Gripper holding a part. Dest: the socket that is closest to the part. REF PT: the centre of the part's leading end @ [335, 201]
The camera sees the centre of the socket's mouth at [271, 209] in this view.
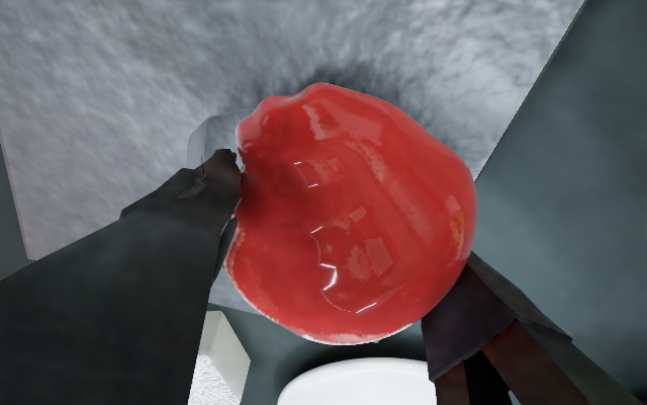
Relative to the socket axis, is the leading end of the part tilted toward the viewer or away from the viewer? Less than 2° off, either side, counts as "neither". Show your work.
If it were straight, the part would be seen about 39° from end-on
It's seen about 44° from end-on
Its back end leans 44 - 39 = 5° away from the viewer, so its leading end points toward the viewer
Answer: toward
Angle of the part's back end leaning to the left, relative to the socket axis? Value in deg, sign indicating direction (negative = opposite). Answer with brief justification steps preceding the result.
Leading end at [335, 201]
20 mm back along its center line: [338, 279]
If it were straight, that would be at [327, 272]
The difference has a component of 13.3 px to the right
At about 5.63 px/mm, that's 13.3 / 5.63 = 2.4 mm
Its back end leans asin(2.4 / 20) = 7° that way, so its leading end points to the left
Answer: -7
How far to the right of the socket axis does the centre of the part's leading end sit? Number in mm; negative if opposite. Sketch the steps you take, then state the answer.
Leading end at [335, 201], socket at [271, 209]
Gap along the axis ≈ 13.9 mm
Pushed straight in, it lands at [340, 163]
Its miss has a component of 57.5 px to the right
Scale that way ≈ 4.08 px/mm
Offset = 57.5 / 4.08 = 14.1 mm
Answer: 14.1
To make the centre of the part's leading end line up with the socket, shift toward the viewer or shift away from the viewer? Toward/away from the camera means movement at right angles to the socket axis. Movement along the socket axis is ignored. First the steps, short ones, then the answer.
Leading end at [335, 201], socket at [271, 209]
Gap along the axis ≈ 13.9 mm
Pushed straight in, it lands at [340, 163]
Its miss has a component of 58.7 px toward the viewer
Scale that way ≈ 3.21 px/mm
Offset = 58.7 / 3.21 = 18.3 mm
Answer: away
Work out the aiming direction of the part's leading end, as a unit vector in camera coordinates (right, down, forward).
[-0.01, -0.70, 0.71]
